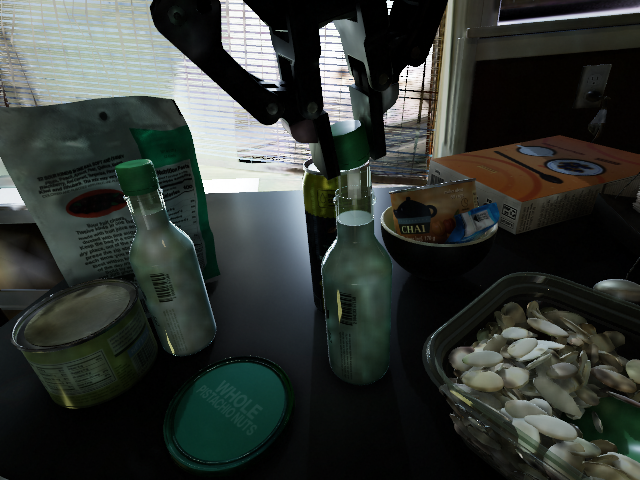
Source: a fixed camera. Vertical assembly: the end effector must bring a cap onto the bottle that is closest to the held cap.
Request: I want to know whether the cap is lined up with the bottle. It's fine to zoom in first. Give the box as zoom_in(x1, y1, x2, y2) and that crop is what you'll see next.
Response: zoom_in(300, 100, 400, 200)
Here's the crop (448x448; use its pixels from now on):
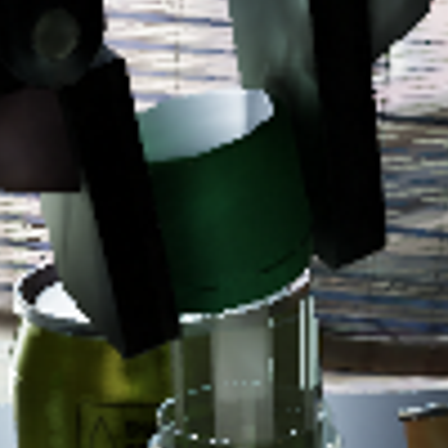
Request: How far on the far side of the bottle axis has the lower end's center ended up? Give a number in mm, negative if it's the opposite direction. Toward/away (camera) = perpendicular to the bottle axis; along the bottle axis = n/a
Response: -3
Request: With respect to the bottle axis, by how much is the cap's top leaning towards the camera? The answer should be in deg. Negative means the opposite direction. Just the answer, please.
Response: 9
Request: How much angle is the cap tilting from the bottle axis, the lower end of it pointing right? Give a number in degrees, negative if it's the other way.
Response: 10
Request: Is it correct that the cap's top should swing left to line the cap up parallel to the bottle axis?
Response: No
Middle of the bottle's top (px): [241, 307]
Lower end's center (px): [220, 271]
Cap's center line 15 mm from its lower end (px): [195, 161]
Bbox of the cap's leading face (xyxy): [128, 228, 313, 318]
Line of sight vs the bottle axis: 73°
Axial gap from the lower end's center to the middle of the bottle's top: 6 mm
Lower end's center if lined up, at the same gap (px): [239, 263]
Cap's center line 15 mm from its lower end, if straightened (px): [215, 153]
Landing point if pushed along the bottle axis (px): [221, 316]
